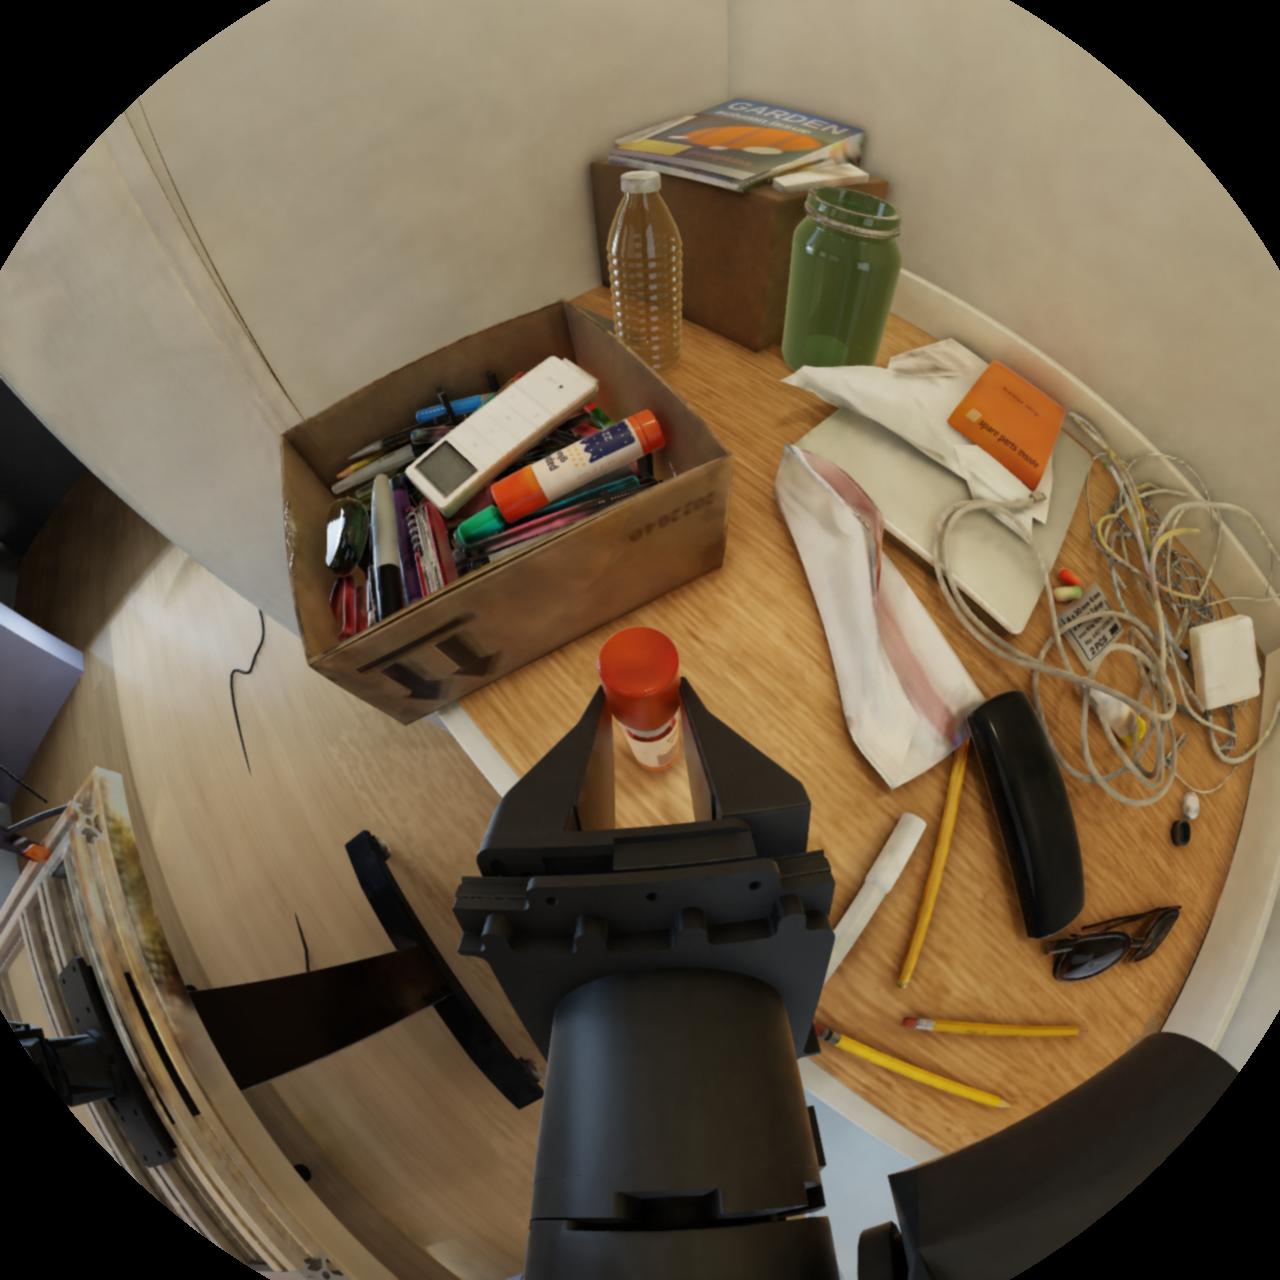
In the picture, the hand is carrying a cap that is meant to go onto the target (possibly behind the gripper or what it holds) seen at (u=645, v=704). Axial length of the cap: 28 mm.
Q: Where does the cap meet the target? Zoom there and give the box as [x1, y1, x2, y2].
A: [590, 650, 720, 780]
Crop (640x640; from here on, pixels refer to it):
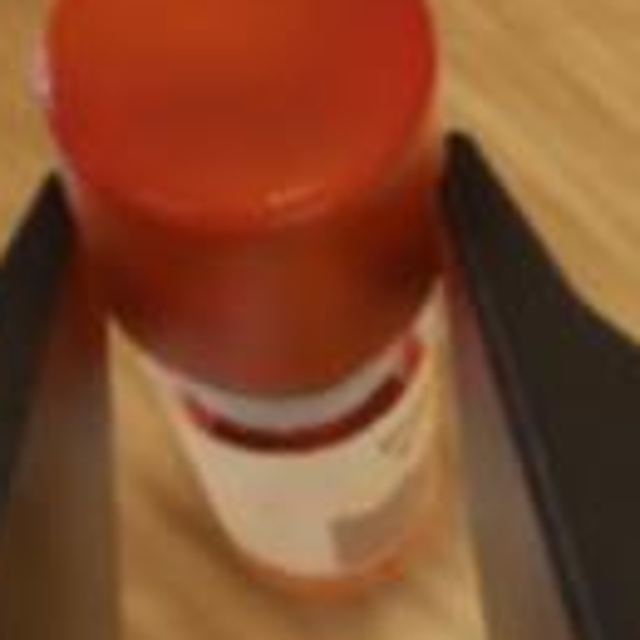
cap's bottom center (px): (267,229)
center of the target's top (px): (275,270)
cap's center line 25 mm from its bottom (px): (245,62)
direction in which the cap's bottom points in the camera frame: [0.06, 0.53, 0.84]
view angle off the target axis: 16.5°
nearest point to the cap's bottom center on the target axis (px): (263,202)
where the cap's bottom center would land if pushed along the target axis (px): (278,295)
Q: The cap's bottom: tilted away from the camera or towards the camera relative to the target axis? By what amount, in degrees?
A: towards, 8.5°
